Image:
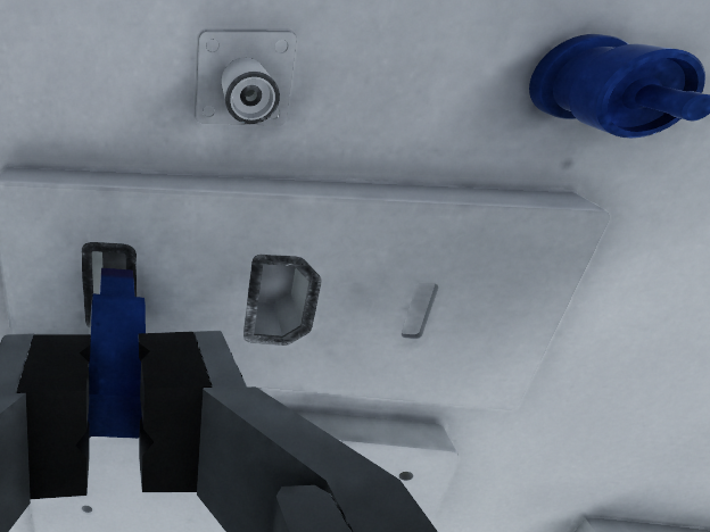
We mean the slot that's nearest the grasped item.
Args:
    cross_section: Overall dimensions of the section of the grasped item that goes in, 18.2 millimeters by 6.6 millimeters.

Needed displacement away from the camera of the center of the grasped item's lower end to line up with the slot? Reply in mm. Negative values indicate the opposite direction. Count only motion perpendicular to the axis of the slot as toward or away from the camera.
1
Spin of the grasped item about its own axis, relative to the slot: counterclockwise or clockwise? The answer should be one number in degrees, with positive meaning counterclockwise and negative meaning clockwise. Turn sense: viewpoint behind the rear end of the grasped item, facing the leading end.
-8
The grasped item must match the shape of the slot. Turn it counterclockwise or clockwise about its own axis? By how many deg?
8° counterclockwise
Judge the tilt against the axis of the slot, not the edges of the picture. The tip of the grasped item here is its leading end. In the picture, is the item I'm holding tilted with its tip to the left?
Yes
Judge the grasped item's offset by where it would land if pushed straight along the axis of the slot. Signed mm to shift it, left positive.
1 mm
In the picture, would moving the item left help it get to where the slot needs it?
Yes
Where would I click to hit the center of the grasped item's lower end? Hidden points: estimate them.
[112, 303]
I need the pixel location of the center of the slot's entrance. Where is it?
[109, 289]
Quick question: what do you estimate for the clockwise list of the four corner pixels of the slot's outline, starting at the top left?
[90, 251], [125, 253], [127, 325], [95, 322]
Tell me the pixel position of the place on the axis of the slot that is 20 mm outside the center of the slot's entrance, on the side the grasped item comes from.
[90, 357]
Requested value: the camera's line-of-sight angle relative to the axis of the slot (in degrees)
38
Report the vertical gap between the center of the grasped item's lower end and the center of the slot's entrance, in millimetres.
5
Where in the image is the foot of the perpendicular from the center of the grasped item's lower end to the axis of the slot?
[105, 303]
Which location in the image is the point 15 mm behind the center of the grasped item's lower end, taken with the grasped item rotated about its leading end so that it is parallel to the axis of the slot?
[98, 356]
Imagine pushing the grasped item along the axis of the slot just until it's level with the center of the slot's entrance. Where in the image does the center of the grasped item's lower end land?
[116, 289]
